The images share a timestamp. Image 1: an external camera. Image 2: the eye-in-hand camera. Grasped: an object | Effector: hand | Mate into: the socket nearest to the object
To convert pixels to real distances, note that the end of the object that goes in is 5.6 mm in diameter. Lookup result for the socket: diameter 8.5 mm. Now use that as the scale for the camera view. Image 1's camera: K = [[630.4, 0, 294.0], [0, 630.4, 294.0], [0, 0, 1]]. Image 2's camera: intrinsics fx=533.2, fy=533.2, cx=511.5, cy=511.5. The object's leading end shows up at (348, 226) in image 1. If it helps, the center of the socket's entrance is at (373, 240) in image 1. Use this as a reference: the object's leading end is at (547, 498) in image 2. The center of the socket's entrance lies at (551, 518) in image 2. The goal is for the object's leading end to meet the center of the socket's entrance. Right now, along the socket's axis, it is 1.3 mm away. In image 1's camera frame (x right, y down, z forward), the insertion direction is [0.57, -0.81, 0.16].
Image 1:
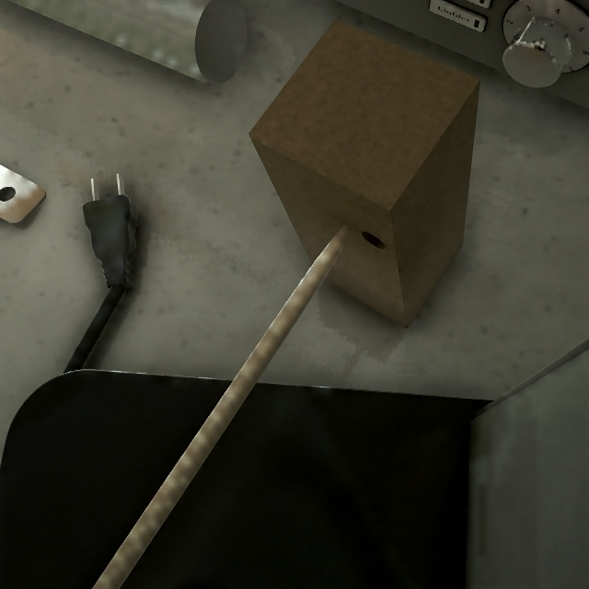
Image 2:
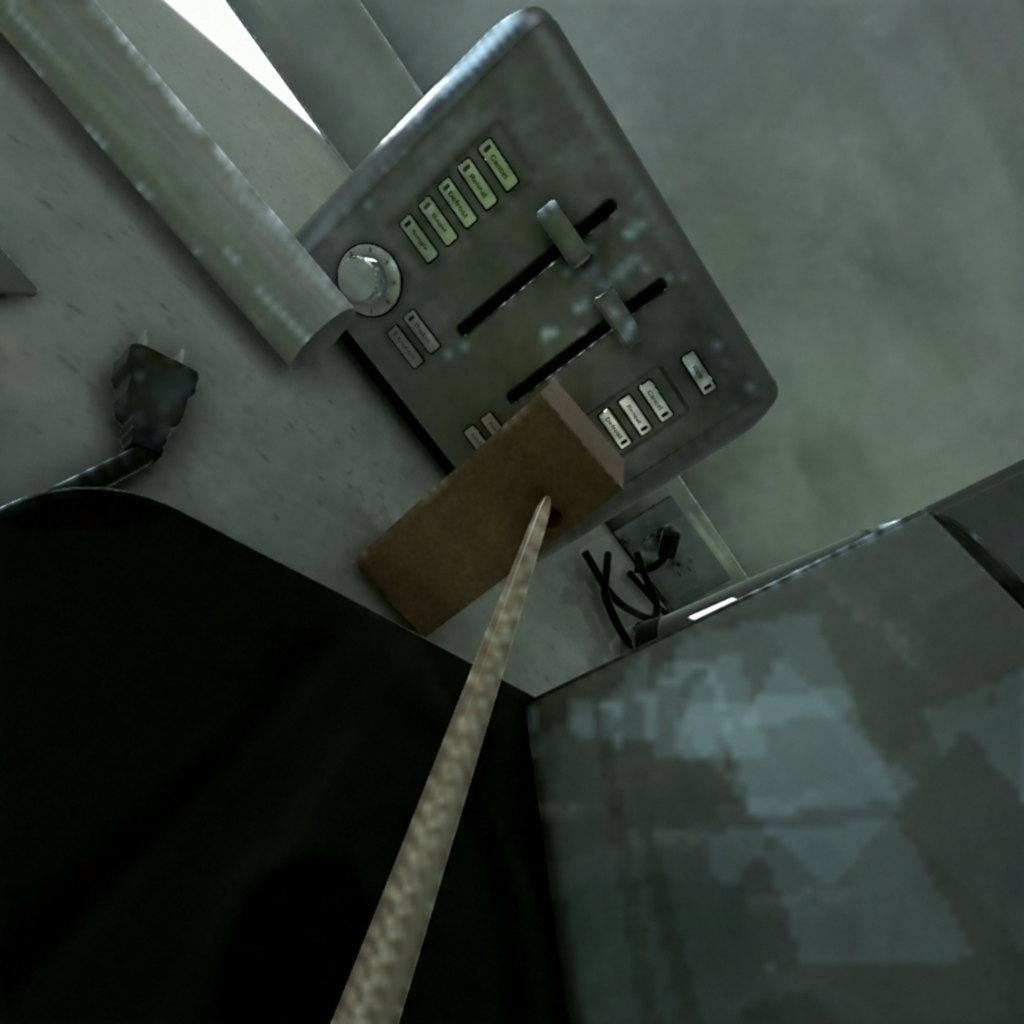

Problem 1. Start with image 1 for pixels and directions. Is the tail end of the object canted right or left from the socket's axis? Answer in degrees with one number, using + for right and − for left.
1
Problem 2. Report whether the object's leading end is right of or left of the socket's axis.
left
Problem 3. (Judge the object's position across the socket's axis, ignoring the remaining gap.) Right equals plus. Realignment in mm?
8.5 mm
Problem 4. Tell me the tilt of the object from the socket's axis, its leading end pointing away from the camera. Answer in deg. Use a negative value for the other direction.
1
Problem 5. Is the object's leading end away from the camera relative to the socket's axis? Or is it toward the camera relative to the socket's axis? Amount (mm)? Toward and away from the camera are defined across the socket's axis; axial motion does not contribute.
1.9 mm toward
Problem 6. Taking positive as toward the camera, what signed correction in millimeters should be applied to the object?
-1.9 mm
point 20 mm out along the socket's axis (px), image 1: (336, 294)
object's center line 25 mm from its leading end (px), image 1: (302, 294)
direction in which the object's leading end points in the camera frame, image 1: [0.55, -0.82, 0.18]
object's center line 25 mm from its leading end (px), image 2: (538, 522)
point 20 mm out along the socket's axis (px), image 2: (544, 538)
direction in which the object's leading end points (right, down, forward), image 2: [0.17, -0.35, 0.92]
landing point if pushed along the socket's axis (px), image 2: (547, 497)
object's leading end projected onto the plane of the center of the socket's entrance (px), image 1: (351, 222)
